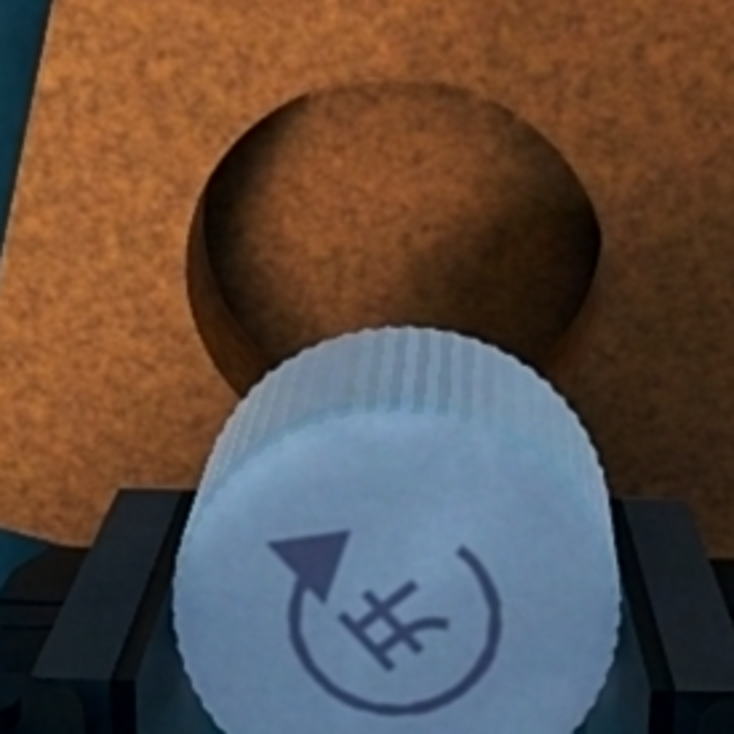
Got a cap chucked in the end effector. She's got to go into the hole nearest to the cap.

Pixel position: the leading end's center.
(404,520)
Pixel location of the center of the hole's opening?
(394,280)
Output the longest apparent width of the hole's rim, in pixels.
421
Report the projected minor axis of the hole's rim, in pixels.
385
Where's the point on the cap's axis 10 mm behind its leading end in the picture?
(399,571)
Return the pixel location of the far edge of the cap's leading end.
(382,701)
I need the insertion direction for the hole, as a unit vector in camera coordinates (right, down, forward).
[0.05, -0.49, 0.87]
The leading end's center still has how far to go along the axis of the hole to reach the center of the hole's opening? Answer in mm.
24.0 mm
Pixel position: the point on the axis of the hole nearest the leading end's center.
(377,408)
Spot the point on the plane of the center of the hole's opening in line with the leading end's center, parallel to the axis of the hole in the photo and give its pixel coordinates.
(417,382)
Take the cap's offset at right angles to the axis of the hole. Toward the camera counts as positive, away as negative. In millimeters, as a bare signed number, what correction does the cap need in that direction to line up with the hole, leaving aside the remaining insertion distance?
9.5
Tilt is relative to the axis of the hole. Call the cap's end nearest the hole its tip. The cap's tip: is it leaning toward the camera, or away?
away
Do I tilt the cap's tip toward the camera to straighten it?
Yes.
